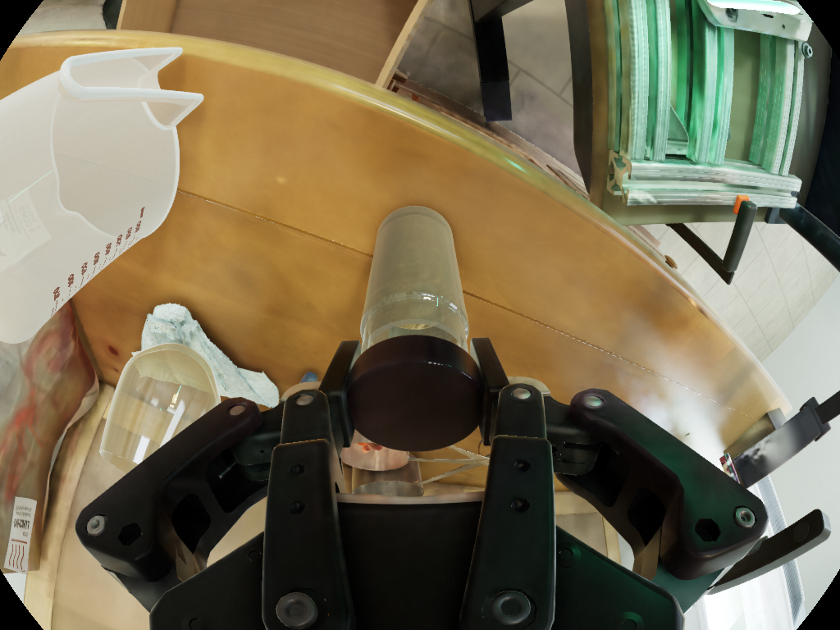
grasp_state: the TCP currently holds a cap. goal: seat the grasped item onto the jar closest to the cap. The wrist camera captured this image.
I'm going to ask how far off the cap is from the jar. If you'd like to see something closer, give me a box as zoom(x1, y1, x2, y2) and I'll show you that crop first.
zoom(310, 270, 530, 490)
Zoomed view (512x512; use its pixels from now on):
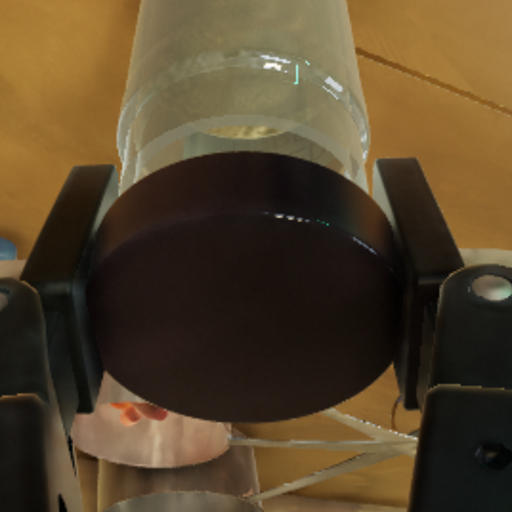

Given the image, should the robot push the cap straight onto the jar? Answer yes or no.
No. Swing the cap's tail end 8.6° farther from the camera, pivoting on its leading end. Then guide it straight on.

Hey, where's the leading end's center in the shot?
(245, 272)

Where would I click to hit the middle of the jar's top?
(243, 206)

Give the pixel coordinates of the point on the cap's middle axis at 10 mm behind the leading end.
(245, 325)

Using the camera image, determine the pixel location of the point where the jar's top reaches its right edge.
(368, 204)

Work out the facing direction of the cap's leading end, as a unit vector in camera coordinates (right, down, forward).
[-0.01, -0.55, 0.83]

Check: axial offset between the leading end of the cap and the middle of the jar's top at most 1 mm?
no

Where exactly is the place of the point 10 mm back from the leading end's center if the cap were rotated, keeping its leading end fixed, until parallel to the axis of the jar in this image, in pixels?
(245, 331)

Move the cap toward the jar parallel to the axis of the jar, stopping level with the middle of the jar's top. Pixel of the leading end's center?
(245, 206)

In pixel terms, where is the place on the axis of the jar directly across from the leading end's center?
(244, 272)
